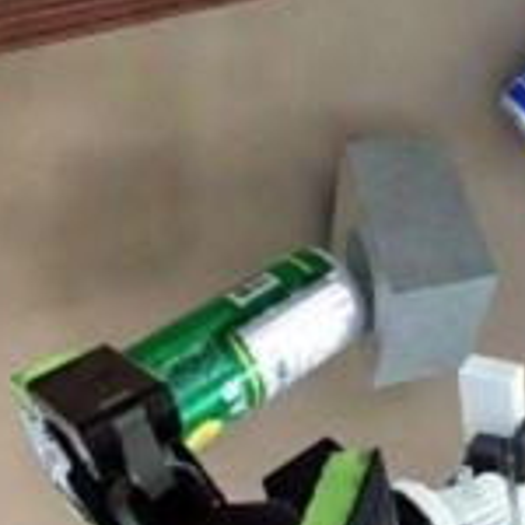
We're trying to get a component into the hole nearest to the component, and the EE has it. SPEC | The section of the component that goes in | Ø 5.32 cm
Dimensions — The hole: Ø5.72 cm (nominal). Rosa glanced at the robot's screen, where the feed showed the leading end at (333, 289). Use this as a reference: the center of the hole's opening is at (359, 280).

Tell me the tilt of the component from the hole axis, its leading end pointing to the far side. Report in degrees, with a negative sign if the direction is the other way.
18
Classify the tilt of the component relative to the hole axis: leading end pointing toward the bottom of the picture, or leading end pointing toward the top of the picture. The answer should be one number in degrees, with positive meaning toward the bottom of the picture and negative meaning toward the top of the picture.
-21
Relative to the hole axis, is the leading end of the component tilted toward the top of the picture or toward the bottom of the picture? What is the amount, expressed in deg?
Up, 21°
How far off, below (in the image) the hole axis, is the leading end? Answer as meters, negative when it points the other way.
0.0019
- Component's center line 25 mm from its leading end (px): (291, 315)
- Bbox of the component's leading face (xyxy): [301, 247, 366, 330]
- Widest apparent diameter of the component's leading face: 96 px
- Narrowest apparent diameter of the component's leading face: 45 px
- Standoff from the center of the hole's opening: 0.0129 m
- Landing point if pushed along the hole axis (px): (359, 284)
